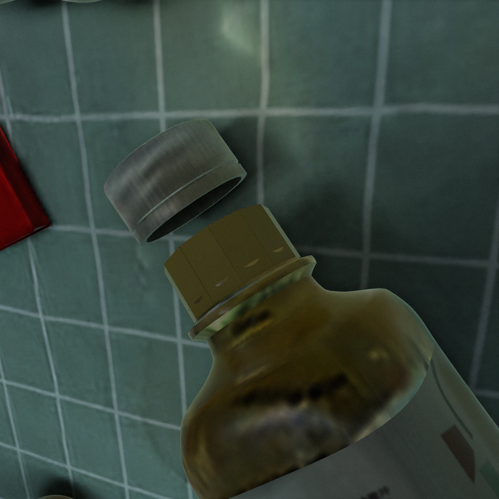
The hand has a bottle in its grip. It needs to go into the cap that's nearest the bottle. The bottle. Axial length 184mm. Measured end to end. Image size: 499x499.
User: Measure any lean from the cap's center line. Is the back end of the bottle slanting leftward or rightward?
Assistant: It slants leftward.
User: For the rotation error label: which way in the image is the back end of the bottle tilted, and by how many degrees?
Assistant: Left, 3°
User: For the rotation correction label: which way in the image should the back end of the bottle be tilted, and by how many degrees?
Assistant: Right, 3°
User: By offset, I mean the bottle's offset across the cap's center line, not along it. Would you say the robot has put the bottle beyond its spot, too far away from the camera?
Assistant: No
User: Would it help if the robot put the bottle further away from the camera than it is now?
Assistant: Yes
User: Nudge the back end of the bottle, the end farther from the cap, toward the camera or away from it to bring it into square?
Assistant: Away from it
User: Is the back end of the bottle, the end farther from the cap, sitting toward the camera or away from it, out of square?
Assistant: Toward the camera
